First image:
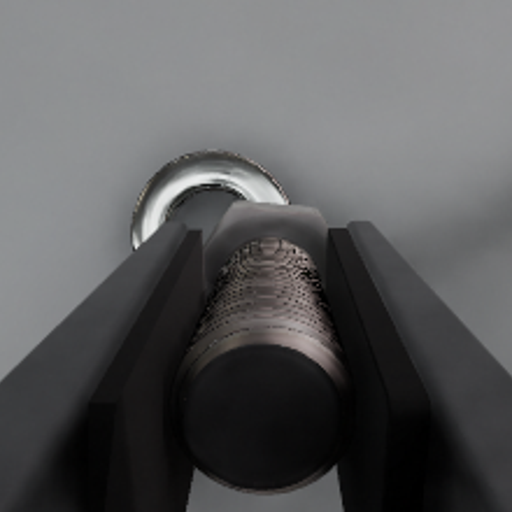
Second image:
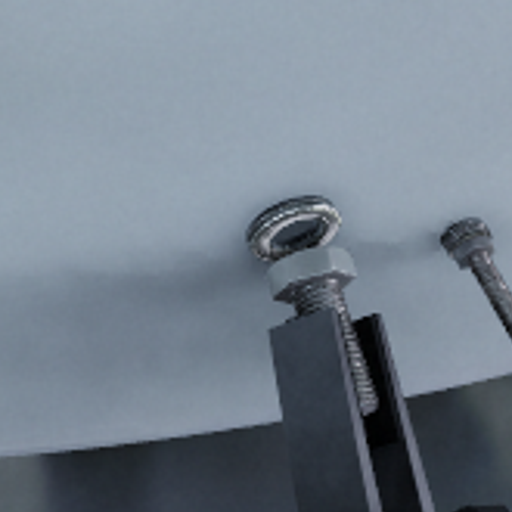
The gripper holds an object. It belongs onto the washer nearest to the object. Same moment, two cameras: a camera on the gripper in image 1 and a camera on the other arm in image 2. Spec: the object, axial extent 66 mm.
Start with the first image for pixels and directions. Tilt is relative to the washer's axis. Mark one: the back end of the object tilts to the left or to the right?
right
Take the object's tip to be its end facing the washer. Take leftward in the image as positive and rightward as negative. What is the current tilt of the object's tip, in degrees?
4°
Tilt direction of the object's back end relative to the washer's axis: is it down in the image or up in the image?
Down
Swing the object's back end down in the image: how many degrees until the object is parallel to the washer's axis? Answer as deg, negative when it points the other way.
-10
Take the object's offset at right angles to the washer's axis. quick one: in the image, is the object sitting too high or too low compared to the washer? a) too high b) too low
b
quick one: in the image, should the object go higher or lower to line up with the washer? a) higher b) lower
a
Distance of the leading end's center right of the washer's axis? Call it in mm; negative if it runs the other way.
+13.0
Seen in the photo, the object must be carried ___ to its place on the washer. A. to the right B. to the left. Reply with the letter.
B
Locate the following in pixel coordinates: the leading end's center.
(270, 273)
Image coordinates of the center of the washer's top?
(212, 234)
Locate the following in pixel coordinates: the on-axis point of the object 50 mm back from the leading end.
(266, 360)
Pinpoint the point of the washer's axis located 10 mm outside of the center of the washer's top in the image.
(202, 232)
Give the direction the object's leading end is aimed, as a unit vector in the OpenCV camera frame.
[-0.02, -0.24, 0.97]
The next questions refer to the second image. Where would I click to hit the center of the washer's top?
(297, 235)
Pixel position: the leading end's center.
(306, 261)
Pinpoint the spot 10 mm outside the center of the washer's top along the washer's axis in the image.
(306, 255)
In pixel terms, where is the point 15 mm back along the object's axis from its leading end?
(317, 295)
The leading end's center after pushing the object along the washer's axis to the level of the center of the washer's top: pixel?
(302, 254)
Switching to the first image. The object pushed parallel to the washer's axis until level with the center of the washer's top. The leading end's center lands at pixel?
(271, 273)
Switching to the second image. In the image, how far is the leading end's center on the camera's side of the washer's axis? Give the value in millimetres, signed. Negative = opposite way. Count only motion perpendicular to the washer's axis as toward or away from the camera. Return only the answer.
-15.4
